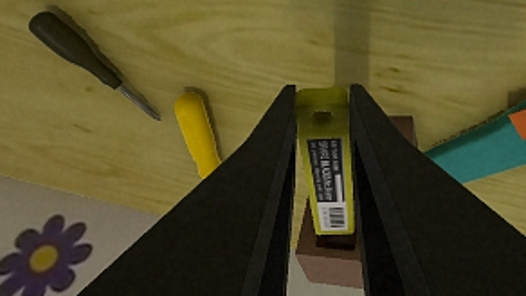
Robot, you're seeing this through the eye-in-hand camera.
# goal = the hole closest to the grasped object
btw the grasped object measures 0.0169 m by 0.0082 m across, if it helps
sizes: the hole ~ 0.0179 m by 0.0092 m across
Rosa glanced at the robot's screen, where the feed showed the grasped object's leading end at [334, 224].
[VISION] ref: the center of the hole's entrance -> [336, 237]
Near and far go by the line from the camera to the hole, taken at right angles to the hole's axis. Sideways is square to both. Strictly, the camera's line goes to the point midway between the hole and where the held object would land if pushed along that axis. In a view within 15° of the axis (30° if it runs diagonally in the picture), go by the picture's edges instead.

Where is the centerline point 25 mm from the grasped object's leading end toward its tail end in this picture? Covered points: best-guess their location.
[332, 203]
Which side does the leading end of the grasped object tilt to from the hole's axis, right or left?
left
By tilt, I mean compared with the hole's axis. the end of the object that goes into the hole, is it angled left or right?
left
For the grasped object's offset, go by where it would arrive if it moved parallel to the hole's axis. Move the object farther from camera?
No
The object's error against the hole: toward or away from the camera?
Away
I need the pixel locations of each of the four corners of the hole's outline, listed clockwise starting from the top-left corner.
[318, 225], [357, 228], [355, 251], [314, 247]
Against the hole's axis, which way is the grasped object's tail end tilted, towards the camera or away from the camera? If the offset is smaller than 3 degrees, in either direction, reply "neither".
towards
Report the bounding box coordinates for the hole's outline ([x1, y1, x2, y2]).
[314, 225, 357, 251]
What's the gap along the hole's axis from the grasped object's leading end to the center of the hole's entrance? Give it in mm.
3 mm
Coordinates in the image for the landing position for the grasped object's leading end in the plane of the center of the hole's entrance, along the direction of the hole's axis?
[335, 228]
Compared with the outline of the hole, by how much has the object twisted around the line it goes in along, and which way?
Anticlockwise, 11°.
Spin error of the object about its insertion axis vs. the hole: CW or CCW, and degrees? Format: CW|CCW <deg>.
CCW 11
